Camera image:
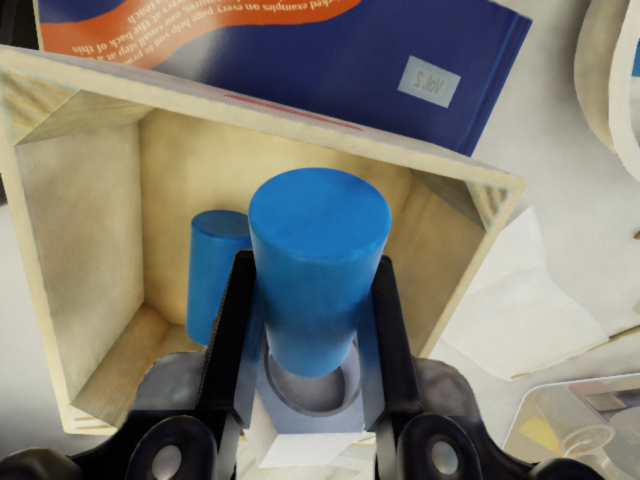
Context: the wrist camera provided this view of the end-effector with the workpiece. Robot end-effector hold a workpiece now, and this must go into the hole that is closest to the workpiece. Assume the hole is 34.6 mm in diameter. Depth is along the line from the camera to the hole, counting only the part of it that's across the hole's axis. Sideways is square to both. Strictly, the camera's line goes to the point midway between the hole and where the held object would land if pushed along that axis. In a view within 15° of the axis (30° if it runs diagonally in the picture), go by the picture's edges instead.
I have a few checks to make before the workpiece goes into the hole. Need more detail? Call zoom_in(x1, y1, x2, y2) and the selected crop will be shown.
zoom_in(70, 100, 450, 480)
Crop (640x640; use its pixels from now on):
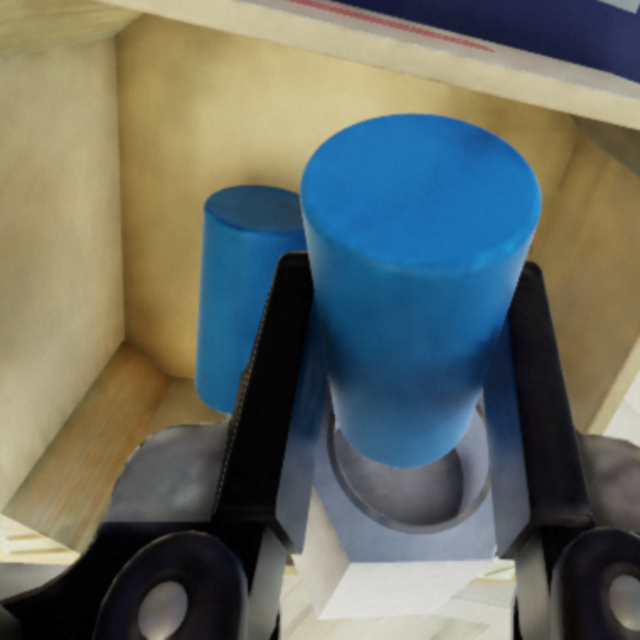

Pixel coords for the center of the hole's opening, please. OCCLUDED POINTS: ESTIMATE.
(414, 437)

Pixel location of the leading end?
(404, 396)

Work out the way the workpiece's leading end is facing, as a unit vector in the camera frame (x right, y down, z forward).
[-0.06, 0.69, 0.72]

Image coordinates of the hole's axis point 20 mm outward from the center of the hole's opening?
(440, 389)

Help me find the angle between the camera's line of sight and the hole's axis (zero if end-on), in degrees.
29 deg

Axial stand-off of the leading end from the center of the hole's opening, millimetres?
7.8 mm

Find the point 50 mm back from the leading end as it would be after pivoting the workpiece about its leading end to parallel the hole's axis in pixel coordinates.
(486, 221)

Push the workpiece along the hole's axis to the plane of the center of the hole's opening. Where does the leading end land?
(395, 413)

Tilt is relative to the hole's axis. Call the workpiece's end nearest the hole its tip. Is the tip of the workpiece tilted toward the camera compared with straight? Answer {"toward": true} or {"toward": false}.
{"toward": false}

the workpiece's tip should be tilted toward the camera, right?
yes

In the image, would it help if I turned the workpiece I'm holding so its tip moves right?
No

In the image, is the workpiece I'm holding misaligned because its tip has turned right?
Yes

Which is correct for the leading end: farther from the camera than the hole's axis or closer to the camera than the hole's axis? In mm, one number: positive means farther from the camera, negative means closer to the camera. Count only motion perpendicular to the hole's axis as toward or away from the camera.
2.6

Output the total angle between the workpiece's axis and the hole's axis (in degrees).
13 deg
